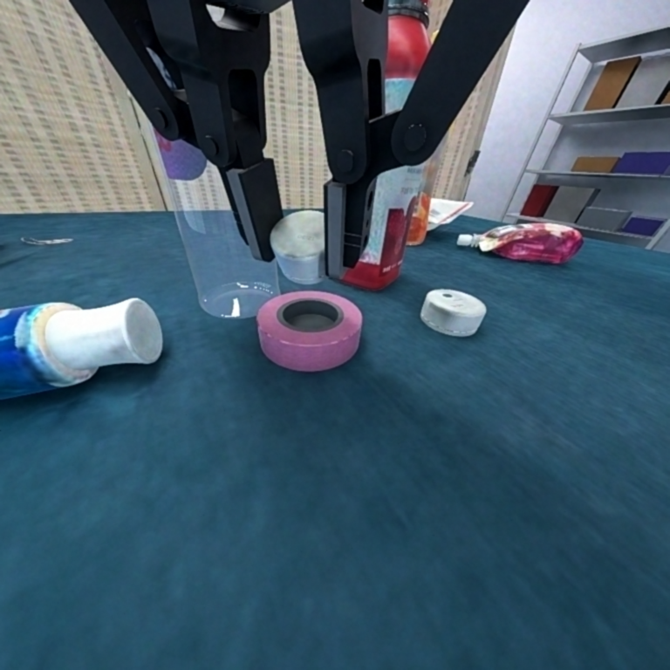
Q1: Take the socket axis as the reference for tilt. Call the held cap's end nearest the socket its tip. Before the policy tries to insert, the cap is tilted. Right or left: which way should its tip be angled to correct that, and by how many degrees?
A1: Left, 10 degrees
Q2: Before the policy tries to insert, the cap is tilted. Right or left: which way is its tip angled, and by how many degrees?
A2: Right, 10 degrees
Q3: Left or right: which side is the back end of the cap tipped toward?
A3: Left
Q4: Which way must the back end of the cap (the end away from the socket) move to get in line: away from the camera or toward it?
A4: Away from the camera
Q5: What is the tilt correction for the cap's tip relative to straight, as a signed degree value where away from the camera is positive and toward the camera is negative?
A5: -28°
